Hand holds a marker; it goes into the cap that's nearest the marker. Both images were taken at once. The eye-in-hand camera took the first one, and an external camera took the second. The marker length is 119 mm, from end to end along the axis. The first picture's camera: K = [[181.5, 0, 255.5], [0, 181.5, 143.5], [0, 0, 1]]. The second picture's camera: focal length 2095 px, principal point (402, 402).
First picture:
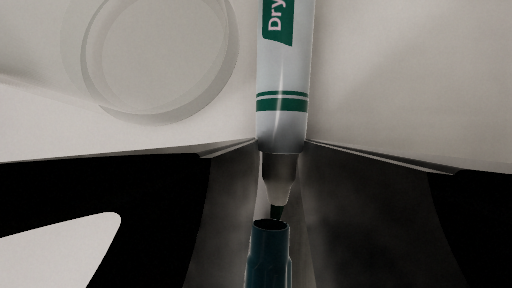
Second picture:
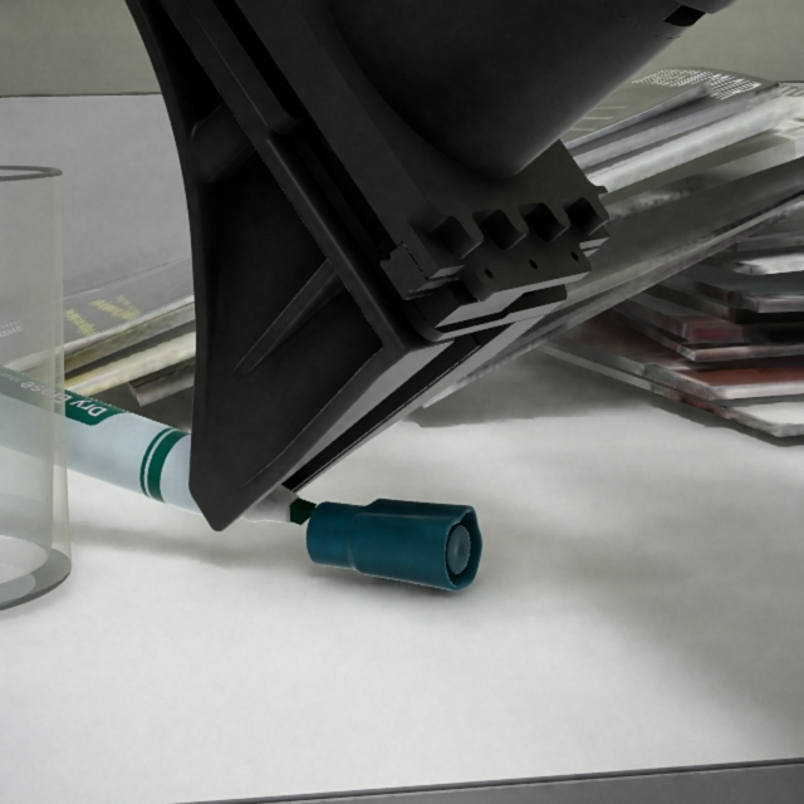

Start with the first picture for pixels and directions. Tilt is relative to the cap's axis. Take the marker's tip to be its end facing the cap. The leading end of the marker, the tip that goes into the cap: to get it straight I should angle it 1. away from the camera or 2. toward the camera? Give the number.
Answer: 2
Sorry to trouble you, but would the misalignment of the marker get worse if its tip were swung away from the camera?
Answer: Yes
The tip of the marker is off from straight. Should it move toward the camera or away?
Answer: toward
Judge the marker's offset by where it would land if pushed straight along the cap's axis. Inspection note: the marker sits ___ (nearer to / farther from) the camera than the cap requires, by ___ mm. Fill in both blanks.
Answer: Nearer to, 3.6 mm
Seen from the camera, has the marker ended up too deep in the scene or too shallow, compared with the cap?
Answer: Too shallow
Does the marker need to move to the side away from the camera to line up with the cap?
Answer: Yes
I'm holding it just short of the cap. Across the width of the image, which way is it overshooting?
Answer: To the right.
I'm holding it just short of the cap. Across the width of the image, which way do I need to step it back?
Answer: To the left.
